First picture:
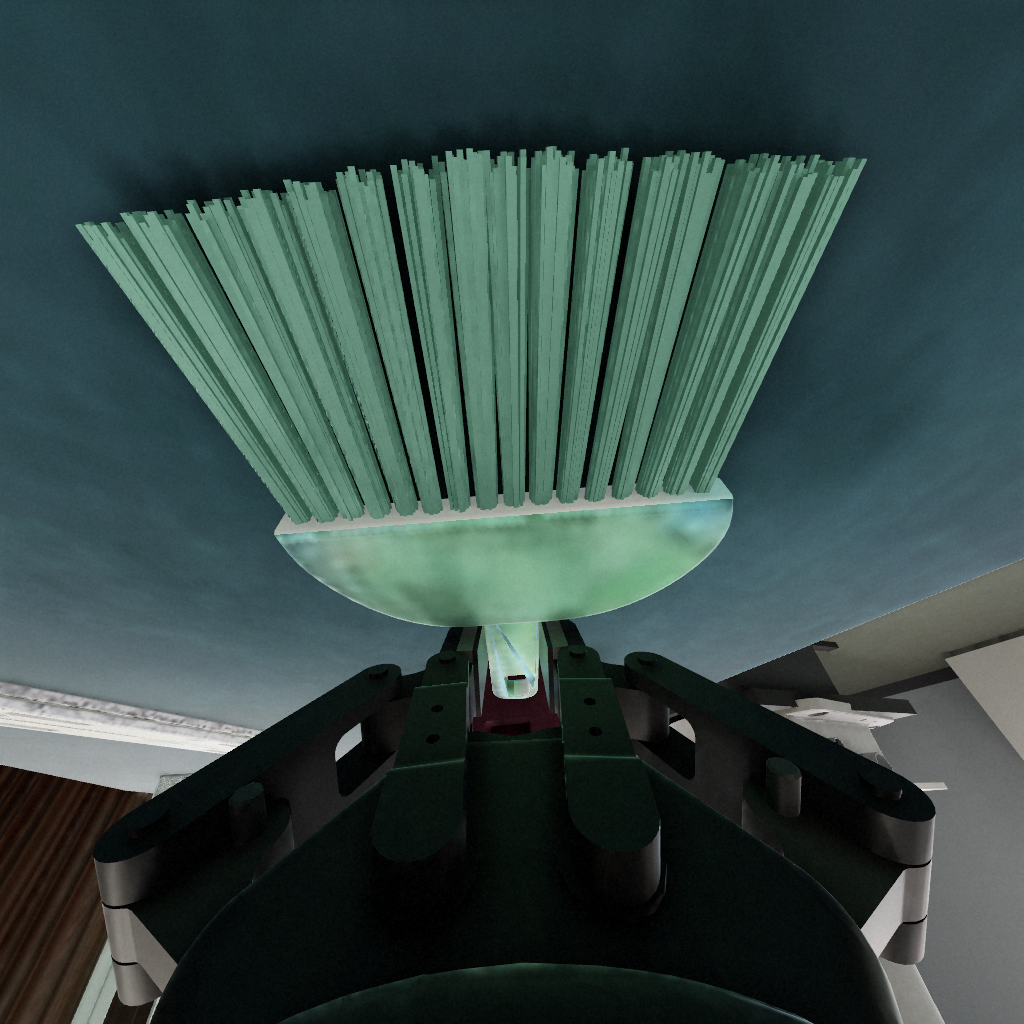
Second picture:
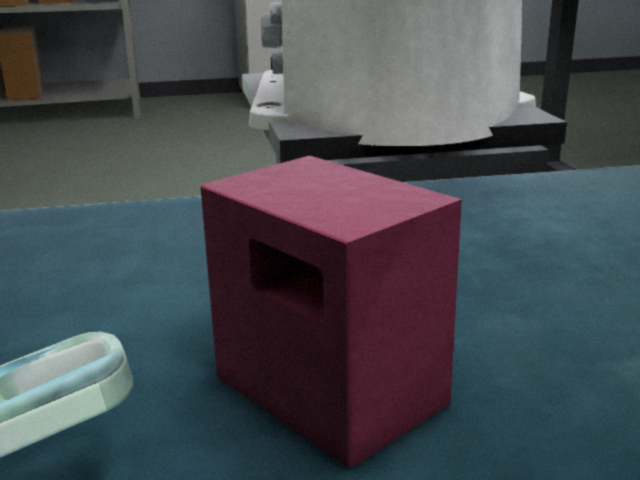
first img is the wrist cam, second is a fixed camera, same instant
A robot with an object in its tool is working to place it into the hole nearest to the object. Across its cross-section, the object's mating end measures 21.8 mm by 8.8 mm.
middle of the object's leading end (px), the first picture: (516, 690)
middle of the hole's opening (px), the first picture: (507, 732)
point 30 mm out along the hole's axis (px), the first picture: (493, 721)
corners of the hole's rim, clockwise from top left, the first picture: (484, 721), (529, 716), (531, 745), (484, 749)
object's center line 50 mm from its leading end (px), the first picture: (513, 640)
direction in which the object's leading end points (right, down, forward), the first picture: [0.03, 0.74, 0.67]
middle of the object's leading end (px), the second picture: (126, 356)
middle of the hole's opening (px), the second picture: (284, 279)
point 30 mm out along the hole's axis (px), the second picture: (174, 322)
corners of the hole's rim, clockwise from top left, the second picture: (248, 236), (322, 269), (323, 324), (251, 287)
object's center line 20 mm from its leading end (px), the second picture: (35, 393)
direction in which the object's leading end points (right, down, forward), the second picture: [0.85, -0.33, 0.42]
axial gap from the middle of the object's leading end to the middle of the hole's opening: 35 mm
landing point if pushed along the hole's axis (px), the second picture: (252, 304)
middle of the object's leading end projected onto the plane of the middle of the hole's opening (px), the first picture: (528, 707)

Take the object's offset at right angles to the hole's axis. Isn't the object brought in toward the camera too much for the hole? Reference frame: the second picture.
No

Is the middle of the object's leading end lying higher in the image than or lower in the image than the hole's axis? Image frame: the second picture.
lower

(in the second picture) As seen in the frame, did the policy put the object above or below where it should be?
Below

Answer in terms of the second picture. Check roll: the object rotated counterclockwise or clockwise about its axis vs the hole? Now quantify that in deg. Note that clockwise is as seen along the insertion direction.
counterclockwise, 0.9°

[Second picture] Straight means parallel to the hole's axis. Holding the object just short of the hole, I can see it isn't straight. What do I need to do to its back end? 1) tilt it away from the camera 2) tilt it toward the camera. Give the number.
2

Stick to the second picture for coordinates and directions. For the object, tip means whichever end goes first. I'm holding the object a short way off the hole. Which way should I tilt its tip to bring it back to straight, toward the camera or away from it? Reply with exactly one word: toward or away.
away

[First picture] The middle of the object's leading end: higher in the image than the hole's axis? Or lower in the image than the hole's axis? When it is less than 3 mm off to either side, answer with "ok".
higher

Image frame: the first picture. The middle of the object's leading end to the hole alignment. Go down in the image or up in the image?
down
